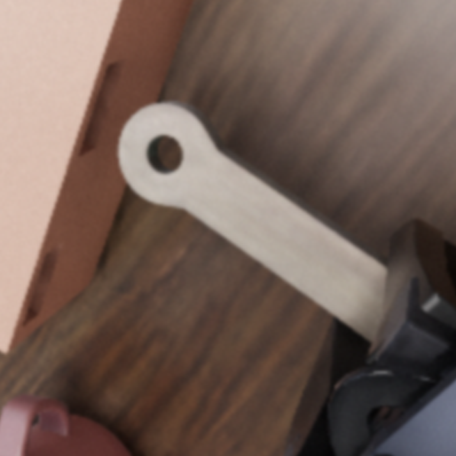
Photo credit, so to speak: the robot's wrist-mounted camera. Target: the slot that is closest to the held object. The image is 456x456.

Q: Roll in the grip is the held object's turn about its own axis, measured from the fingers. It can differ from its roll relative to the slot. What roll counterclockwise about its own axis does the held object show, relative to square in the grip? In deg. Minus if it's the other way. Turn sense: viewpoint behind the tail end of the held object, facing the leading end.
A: -11.5
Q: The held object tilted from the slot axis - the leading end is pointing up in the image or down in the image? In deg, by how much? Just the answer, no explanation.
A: up, 5.6 degrees
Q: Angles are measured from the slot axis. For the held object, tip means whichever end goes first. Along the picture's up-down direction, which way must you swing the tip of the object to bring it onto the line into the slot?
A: Downward
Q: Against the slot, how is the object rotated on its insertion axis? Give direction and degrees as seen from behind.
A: Clockwise 10.9°
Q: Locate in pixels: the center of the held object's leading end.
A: [130, 125]
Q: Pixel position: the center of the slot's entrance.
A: [101, 108]
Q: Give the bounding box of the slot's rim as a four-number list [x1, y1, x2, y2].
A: [77, 57, 125, 157]
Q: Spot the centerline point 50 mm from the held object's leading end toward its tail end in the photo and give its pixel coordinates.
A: [295, 241]
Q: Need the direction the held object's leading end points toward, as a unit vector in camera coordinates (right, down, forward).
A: [-0.79, -0.54, 0.29]
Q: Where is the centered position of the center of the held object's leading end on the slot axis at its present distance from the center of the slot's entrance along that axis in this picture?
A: [134, 126]
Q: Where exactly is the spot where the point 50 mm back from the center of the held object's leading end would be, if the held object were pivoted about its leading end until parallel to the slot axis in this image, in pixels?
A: [306, 223]
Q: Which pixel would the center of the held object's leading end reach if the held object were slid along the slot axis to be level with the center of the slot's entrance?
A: [96, 106]
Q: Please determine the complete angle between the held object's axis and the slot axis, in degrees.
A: 5.6 degrees
